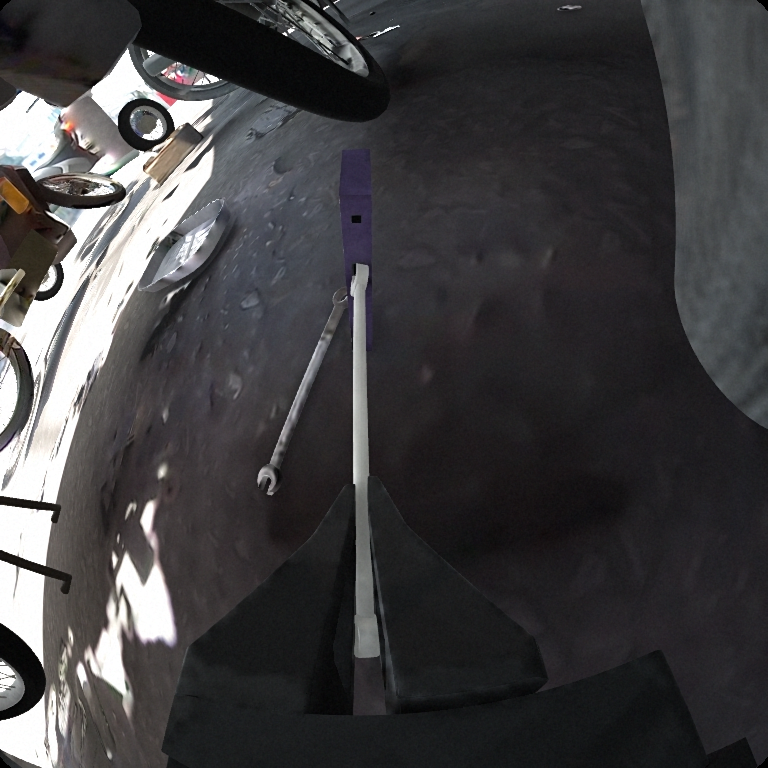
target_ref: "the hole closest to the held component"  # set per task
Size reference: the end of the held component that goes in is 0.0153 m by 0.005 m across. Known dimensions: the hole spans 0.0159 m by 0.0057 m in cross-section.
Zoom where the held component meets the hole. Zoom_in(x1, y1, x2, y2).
zoom_in(250, 160, 450, 360)
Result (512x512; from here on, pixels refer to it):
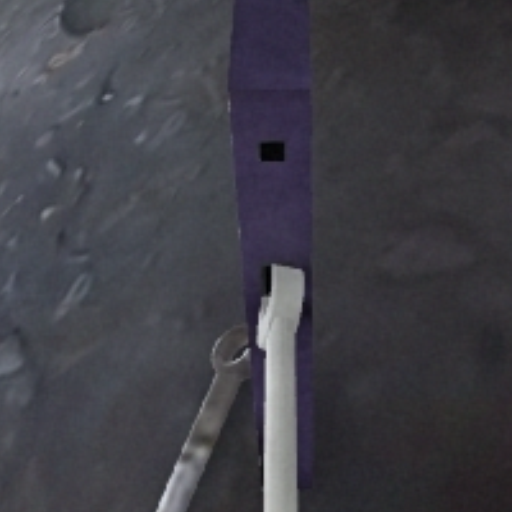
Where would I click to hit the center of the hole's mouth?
[278, 295]
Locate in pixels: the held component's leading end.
[280, 282]
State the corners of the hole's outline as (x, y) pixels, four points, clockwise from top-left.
[261, 266], [292, 265], [294, 322], [264, 323]
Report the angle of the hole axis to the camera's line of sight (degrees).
46.9 deg
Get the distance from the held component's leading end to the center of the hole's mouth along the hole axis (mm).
1 mm
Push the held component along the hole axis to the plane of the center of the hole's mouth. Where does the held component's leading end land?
[280, 278]
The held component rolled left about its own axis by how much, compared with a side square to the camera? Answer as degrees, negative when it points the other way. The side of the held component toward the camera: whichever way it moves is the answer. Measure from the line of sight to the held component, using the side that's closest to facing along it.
-13.7
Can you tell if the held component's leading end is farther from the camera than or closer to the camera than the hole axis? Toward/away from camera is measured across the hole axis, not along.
closer
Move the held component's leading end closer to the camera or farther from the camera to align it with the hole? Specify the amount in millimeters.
farther, 5 mm
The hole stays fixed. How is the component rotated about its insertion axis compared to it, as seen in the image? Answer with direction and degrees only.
clockwise 15.5 degrees
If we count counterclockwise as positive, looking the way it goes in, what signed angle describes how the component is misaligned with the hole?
-15.5°
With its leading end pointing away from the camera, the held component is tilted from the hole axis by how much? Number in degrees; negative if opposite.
8.1
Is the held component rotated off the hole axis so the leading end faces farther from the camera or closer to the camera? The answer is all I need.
farther
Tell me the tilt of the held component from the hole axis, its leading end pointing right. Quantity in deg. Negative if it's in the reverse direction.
0.4
